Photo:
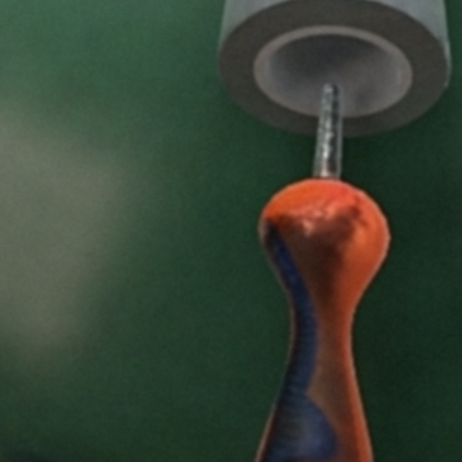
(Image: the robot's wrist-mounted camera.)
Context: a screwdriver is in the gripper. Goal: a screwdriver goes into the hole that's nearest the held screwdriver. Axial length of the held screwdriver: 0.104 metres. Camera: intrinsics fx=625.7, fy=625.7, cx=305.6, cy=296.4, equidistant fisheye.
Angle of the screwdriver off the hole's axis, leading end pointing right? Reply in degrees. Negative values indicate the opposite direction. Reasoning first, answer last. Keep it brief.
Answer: Leading end at (332, 86)
50 mm back along its center line: (317, 398)
If it were straight, that would be at (321, 395)
The difference has a component of 4.3 px left
At about 6.98 px/mm, that's 4.3 / 6.98 = 0.6 mm
Its rear end leans asin(0.6 / 50) = 1° that way, so its leading end points right
Answer: 1
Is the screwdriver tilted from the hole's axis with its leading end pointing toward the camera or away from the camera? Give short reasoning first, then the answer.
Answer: If it were straight, the screwdriver would be seen about 52° from end-on
It's seen about 67° from end-on
Its rear end leans 67 - 52 = 15° away from the camera, so its leading end points toward the camera
Answer: toward
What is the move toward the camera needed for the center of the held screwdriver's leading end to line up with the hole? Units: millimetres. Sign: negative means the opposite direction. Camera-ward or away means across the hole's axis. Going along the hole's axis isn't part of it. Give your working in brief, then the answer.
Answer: Leading end at (332, 86), hole at (332, 75)
Gap along the axis ≈ 0.3 mm
Pushed straight in, it lands at (332, 85)
Its miss has a component of 9.5 px away from the camera
Scale that way ≈ 3.75 px/mm
Offset = 9.5 / 3.75 = 2.5 mm
Answer: 2.5
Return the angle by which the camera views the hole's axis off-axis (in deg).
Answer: 51°
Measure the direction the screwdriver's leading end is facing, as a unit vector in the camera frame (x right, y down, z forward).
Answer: [0.05, -1.00, 0.06]
